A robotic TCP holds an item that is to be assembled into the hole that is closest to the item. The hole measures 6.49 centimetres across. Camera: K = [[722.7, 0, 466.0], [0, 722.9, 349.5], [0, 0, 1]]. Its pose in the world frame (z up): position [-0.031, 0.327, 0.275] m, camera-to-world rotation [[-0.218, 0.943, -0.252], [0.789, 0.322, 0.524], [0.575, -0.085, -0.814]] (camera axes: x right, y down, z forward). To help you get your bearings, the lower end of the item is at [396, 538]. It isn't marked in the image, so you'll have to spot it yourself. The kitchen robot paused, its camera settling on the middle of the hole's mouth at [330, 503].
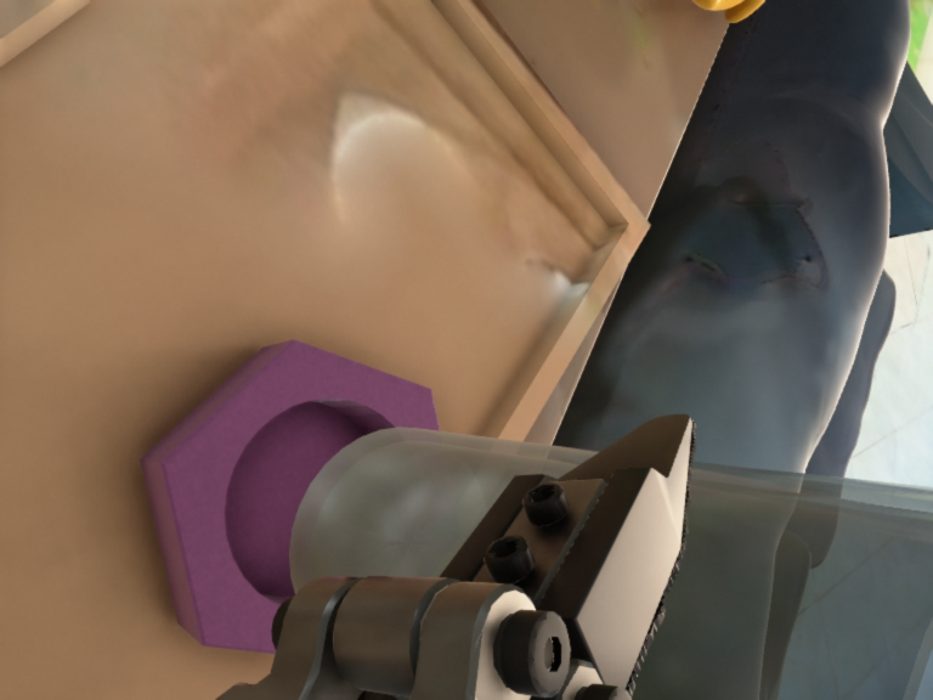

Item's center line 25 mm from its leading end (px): [447, 561]
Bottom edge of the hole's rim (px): [301, 612]
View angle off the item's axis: 33°
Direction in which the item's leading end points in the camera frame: [-0.57, -0.01, 0.82]
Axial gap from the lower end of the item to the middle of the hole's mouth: 37.2 mm
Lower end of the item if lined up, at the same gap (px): [389, 515]
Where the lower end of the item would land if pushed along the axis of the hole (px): [336, 523]
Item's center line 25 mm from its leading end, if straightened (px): [447, 551]
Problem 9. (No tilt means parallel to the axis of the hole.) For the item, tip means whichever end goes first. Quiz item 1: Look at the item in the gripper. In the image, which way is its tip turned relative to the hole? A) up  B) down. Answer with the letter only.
A
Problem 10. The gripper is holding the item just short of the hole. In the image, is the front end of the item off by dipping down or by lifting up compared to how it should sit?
up
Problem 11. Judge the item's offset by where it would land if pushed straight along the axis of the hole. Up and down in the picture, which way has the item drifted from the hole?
Down
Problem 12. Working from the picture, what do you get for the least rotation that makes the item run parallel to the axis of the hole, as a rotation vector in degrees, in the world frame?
[1, -5, 0]
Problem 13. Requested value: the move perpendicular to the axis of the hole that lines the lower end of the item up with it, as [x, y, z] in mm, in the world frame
[-5.4, -3.8, 0.0]
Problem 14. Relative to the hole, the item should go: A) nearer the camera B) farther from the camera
A
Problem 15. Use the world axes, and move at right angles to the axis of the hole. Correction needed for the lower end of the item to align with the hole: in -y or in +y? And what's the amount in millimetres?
3.8 mm -y
